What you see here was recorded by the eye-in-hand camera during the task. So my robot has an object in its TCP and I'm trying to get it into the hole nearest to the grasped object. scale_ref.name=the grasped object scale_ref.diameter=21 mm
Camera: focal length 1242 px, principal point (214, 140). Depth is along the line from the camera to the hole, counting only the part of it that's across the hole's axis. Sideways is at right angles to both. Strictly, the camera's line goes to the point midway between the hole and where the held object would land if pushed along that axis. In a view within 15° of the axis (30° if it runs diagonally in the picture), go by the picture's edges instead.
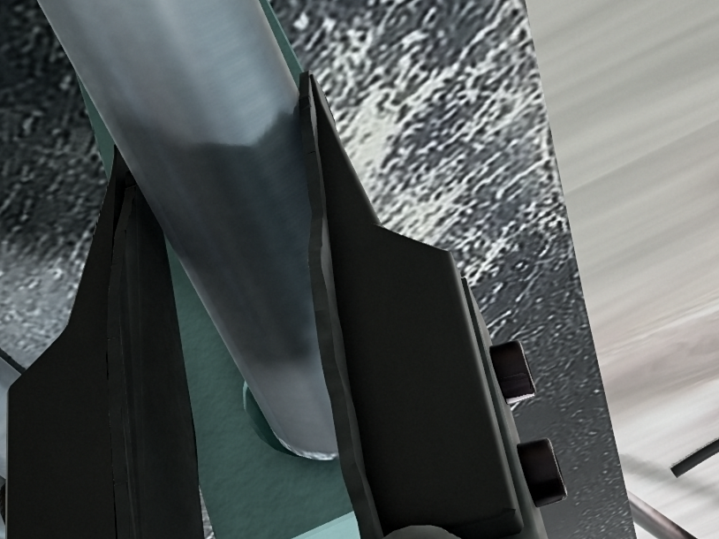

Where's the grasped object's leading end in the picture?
(344, 395)
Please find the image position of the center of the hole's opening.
(318, 382)
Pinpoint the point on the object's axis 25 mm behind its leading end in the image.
(277, 258)
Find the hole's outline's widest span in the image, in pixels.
161
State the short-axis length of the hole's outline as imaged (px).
138
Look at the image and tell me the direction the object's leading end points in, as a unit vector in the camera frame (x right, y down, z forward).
[0.38, 0.77, 0.51]
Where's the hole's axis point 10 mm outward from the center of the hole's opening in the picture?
(297, 346)
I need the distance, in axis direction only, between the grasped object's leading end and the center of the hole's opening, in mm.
3
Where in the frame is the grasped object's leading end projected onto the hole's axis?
(312, 372)
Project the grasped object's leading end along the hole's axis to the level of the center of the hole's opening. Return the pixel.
(350, 405)
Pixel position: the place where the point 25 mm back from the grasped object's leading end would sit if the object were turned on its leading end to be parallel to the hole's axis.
(288, 296)
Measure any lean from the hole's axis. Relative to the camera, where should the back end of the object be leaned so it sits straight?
Toward the camera
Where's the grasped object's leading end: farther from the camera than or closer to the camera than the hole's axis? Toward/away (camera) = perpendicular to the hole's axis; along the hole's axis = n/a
closer
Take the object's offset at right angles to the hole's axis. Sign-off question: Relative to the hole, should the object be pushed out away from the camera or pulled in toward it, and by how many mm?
Out away from the camera, 6 mm
